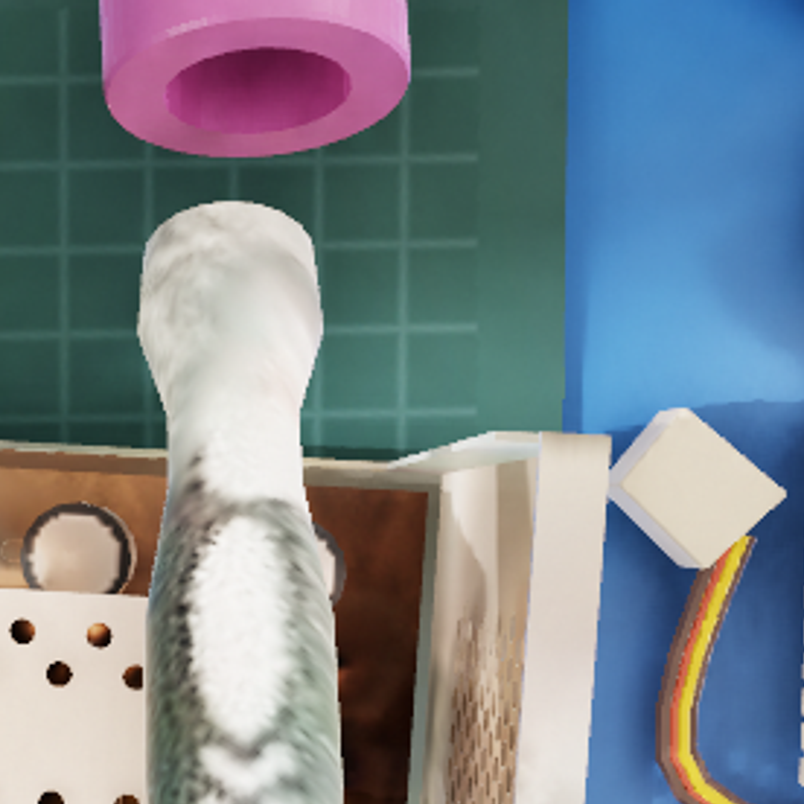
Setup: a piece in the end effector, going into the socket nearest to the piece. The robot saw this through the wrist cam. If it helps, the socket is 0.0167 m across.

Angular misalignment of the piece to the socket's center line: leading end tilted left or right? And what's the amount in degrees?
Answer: 1 deg right

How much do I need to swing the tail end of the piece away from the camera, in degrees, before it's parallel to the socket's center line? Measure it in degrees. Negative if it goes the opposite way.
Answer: 18
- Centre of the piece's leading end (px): [228, 252]
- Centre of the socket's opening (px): [257, 93]
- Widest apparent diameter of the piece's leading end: 171 px
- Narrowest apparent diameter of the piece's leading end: 109 px
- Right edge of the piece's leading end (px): [314, 248]
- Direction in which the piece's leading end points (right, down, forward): [-0.01, -0.90, 0.44]

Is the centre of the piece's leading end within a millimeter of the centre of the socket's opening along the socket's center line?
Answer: No
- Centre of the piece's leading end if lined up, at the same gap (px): [266, 249]
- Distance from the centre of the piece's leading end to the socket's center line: 0.34 cm
